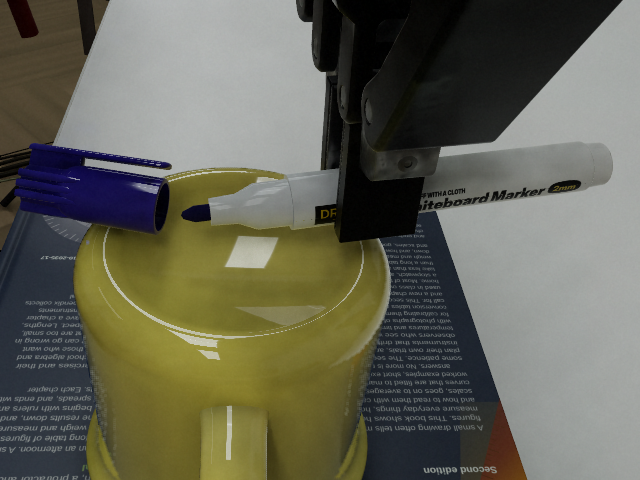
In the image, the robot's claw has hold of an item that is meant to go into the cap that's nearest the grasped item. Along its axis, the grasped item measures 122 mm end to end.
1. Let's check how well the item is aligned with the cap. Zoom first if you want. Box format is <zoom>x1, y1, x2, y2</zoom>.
<zoom>110, 110, 330, 330</zoom>
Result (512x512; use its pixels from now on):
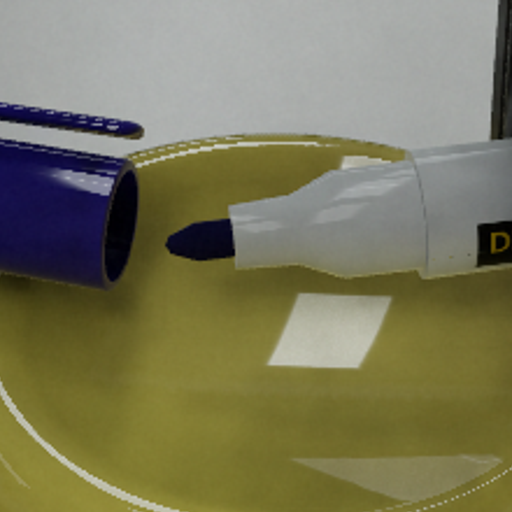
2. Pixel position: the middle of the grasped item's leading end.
(165, 245)
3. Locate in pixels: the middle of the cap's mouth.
(121, 226)
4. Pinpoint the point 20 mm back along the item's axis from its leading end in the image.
(342, 223)
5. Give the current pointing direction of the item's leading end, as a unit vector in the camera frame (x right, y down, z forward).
[-0.97, 0.13, -0.19]
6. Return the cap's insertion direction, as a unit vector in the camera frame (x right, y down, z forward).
[-0.99, -0.17, 0.02]
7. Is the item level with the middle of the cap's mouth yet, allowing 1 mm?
No
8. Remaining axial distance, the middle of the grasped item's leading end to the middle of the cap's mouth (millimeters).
7 mm
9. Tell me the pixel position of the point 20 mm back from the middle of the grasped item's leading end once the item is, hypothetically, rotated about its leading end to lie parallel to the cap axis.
(341, 276)
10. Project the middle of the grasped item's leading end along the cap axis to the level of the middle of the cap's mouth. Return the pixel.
(101, 234)
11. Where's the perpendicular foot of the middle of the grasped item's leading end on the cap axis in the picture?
(182, 236)
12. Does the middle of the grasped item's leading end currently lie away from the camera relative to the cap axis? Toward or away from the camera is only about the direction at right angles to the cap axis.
No
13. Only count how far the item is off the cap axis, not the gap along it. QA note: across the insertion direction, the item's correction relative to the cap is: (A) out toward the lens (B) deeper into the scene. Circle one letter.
B
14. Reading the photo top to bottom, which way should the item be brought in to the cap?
Toward the top
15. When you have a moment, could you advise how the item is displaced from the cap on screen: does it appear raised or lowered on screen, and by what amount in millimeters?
Lowered, 1 mm
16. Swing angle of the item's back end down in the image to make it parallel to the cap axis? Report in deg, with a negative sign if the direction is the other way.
17
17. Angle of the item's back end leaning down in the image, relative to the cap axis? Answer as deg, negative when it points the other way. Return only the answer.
-17
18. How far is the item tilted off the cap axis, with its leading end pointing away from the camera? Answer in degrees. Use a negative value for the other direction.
-13
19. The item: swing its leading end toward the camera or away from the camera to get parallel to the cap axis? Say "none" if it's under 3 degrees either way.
Away
